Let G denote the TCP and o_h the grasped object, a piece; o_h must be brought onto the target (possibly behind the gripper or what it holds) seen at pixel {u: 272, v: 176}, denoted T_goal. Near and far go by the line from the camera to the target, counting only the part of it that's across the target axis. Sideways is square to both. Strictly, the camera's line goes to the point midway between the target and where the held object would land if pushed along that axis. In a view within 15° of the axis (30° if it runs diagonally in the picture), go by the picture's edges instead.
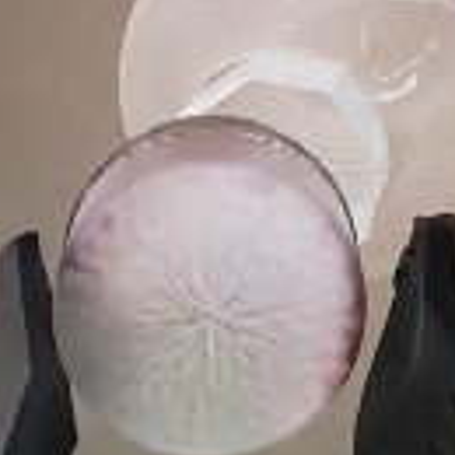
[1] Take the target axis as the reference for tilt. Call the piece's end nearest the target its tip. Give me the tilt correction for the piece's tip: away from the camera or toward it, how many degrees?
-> Toward the camera, 4.6°

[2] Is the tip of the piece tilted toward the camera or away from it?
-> away

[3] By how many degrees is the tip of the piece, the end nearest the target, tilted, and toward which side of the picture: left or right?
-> 8.2° to the left

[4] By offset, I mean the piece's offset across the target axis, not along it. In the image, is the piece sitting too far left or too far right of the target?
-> Left

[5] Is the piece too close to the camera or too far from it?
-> Too far
